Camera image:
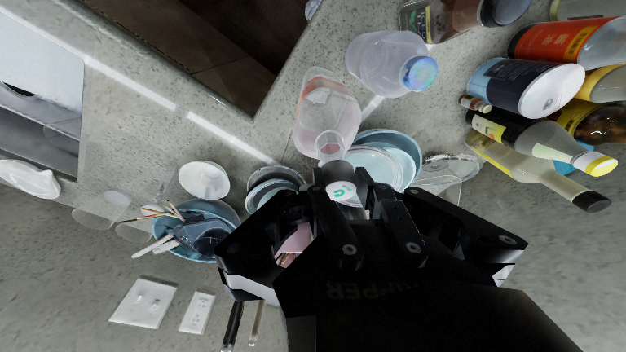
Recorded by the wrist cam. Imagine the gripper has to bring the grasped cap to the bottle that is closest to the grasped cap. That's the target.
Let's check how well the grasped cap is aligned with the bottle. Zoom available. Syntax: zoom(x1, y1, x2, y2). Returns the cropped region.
zoom(280, 130, 380, 230)
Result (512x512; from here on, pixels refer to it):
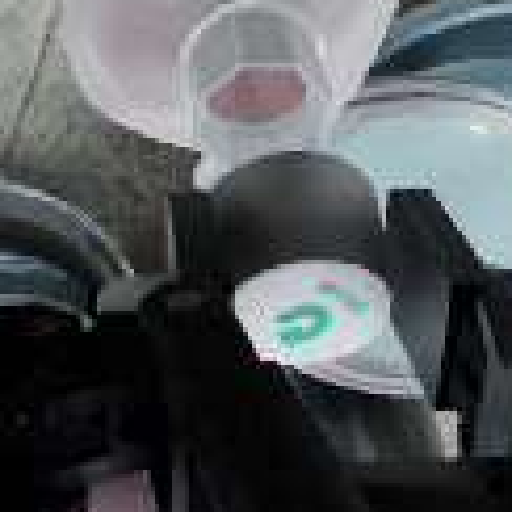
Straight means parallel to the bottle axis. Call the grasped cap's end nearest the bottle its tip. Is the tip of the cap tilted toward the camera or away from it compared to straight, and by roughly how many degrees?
Toward the camera, 13°
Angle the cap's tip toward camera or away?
away
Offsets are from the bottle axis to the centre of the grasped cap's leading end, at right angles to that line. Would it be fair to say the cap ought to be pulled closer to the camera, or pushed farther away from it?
pulled
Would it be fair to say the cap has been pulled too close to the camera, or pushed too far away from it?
pushed
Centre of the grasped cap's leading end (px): (286, 214)
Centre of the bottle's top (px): (262, 123)
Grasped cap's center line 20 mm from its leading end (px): (300, 302)
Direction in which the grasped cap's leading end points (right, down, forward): [-0.04, -0.75, 0.66]
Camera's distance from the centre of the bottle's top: 19.2 cm
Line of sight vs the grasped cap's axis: 48°
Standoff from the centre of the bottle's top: 20.1 mm
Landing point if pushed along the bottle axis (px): (274, 157)
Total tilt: 13°
